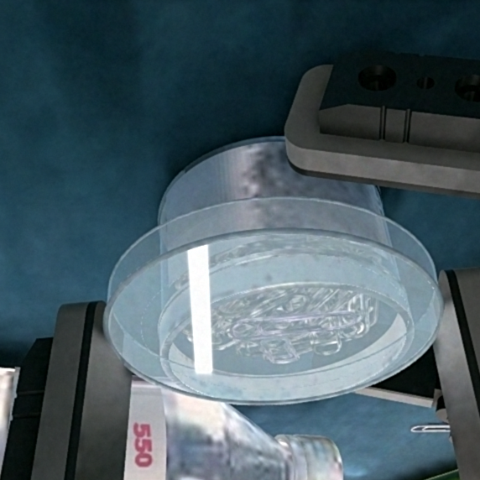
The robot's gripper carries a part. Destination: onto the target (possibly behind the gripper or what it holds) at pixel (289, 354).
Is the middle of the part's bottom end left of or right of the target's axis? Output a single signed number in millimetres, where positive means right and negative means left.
-1.6
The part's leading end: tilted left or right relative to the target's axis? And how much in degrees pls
3.3° right
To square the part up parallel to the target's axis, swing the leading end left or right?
Left
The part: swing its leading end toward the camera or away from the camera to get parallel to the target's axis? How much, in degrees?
0.5° toward
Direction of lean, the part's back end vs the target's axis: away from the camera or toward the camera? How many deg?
0.5° toward
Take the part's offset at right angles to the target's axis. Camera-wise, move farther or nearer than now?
Farther
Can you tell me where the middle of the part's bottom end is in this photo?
(275, 306)
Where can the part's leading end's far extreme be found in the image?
(285, 376)
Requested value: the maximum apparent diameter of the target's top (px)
255
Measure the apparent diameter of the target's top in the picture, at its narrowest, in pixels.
120
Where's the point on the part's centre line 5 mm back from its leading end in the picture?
(276, 328)
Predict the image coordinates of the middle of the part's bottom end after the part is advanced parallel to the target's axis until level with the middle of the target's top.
(274, 297)
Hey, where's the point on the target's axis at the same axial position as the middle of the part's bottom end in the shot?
(290, 362)
